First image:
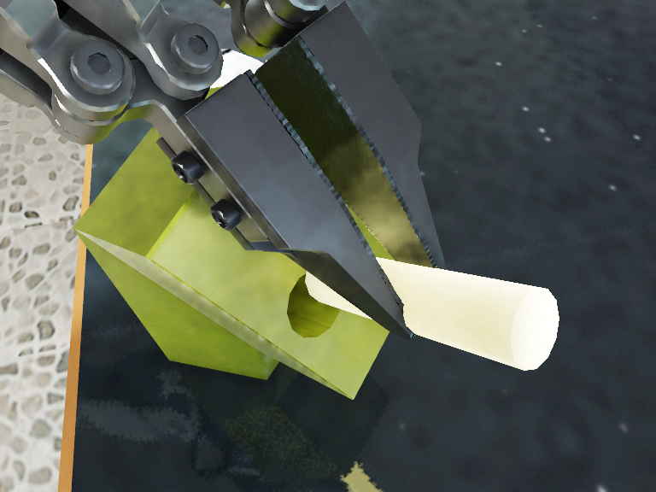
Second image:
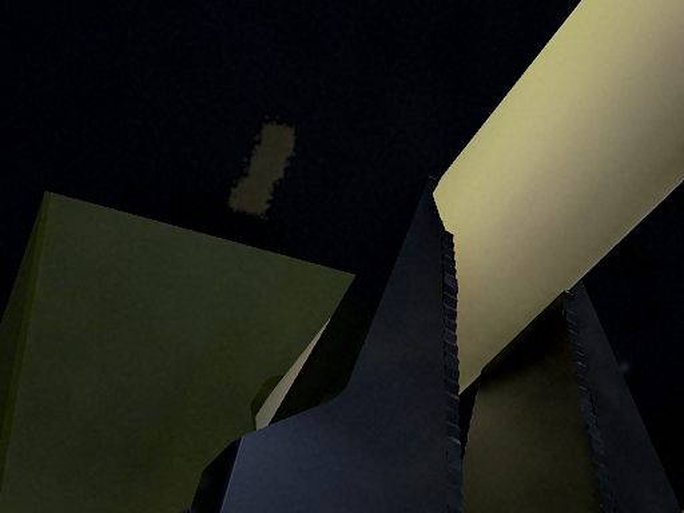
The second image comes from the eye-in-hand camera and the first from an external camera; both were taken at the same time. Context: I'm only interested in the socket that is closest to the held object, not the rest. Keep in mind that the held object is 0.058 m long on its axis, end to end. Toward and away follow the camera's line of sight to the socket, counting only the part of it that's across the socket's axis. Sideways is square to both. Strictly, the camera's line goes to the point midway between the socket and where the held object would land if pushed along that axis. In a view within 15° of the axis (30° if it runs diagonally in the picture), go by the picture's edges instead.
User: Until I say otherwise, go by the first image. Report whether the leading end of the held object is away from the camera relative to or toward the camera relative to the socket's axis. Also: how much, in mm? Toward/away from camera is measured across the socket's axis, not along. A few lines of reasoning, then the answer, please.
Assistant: The first image: leading end at (327, 275), socket at (315, 303)
The second image: leading end at (313, 441), socket at (323, 432)
Let g be the gap along the axis, d the offset away from the first image's camera, and s the offset downward in the first image
s ≈ -7.9 mm
In the first image it looks 0.6 mm out along the axis: 0.68 g + 0.74 d + 0.03 s = 0.6
In the second image it looks -0.3 mm across the axis (right is positive): -0.81 d + 0.58 s = -0.3
Solving: g = 7.0 mm, d = -5.3 mm
=> toward, 5.3 mm
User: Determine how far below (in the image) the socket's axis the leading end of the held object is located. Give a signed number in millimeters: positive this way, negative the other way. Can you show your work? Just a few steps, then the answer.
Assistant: Leading end at (327, 275), socket at (315, 303)
Gap along the axis ≈ 7.0 mm
Pushed straight in, it lands at (310, 270)
Its miss has a component of 29.6 px up in the image
Scale that way ≈ 3.73 px/mm
Offset = 29.6 / 3.73 = 7.9 mm
=> -7.9
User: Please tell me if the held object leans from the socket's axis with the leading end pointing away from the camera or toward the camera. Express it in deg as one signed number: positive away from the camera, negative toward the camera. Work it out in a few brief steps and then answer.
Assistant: Leading end at (327, 275)
50 mm back along its center line: (494, 318)
If it were straight, that would be at (507, 325)
The difference has a component of 13.3 px toward the camera
At about 2.78 px/mm, that's 13.3 / 2.78 = 4.8 mm
Its rear end leans asin(4.8 / 50) = 6° that way, so its leading end points away from the camera
=> +6
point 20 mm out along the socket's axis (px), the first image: (368, 321)
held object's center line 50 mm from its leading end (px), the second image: (639, 83)
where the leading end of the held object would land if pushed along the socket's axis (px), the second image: (286, 479)
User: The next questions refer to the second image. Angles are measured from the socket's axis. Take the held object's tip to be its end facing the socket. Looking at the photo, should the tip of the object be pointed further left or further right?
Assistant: It should be pointed further right.
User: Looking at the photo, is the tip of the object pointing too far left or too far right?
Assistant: It's pointing too far left.
